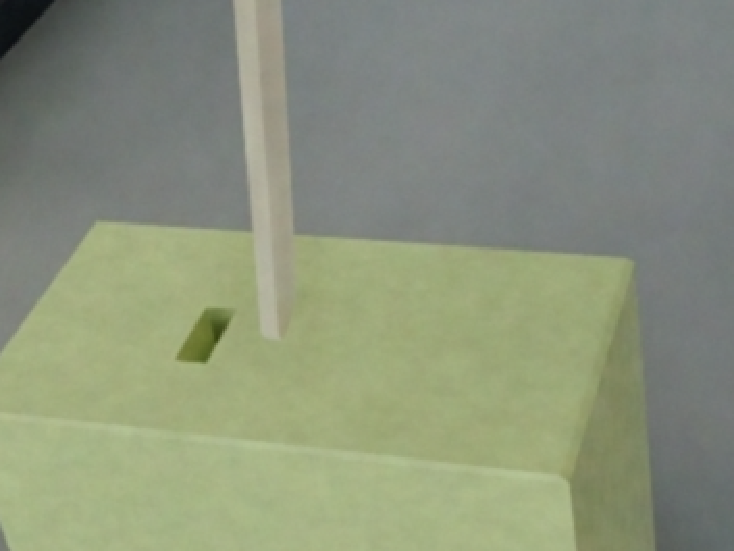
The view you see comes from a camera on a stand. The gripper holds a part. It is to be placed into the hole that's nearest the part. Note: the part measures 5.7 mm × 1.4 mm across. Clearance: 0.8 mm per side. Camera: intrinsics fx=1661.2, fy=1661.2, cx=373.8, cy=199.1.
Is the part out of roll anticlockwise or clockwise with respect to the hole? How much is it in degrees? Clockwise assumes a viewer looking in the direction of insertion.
anticlockwise, 4.1°
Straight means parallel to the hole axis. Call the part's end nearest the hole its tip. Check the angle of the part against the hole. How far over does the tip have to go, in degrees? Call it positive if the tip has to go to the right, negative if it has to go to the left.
+5.3°
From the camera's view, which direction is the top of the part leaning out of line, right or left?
Right
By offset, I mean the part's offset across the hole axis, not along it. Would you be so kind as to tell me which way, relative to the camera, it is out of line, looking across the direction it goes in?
Toward the camera
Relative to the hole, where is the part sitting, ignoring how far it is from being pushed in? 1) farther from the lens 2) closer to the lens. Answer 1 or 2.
2
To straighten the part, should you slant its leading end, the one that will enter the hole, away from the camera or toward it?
toward
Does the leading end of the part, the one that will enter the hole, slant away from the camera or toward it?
away
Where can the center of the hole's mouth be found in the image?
[206, 334]
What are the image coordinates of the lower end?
[280, 325]
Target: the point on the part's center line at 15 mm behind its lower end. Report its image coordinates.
[271, 195]
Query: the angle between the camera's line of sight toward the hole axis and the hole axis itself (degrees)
52.7°
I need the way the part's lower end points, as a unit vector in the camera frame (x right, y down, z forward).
[0.00, 0.70, 0.72]
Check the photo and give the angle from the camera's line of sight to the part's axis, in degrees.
40.0°
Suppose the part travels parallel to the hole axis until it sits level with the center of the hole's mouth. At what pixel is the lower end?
[291, 374]
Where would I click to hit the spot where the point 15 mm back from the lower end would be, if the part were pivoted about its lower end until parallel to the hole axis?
[245, 171]
